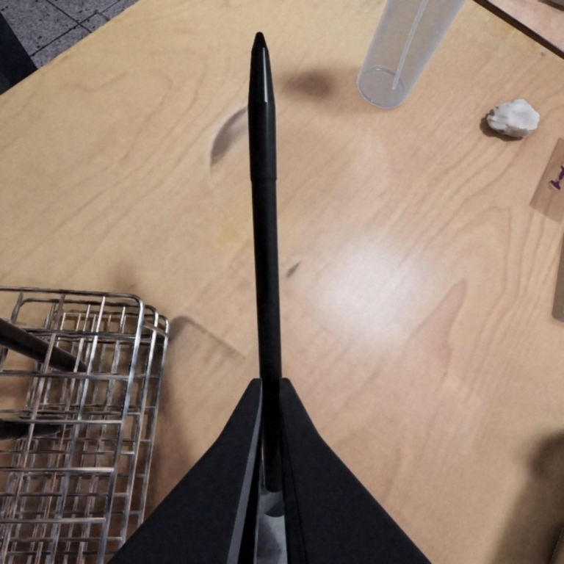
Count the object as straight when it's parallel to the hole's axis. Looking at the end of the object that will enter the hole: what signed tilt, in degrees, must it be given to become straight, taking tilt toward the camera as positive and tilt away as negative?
-3°
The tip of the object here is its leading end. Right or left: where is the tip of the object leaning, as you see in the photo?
right
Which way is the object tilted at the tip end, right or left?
Right
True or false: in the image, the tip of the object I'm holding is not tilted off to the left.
True
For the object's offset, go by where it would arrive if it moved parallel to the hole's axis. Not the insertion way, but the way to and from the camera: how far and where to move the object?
4 mm closer to the camera
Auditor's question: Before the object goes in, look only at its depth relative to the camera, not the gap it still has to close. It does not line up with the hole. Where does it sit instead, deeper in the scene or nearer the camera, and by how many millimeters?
Deeper in the scene, 4 mm
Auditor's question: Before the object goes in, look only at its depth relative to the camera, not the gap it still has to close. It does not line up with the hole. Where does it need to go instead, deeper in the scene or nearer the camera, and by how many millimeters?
Nearer the camera, 4 mm
